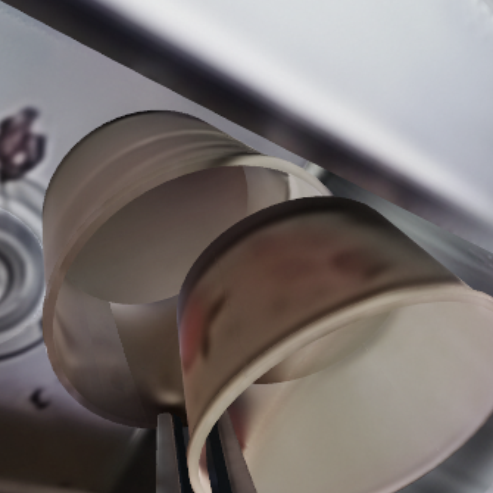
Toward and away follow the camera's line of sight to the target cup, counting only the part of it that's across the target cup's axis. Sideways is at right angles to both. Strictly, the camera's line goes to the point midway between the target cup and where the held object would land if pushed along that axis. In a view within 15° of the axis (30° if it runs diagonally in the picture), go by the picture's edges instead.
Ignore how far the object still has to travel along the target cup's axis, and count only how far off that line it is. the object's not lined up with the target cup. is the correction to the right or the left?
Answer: to the left
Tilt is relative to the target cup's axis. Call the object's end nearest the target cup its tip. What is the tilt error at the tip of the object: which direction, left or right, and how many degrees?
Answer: Right, 10°
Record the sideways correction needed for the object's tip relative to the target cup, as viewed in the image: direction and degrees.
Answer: Left, 10°
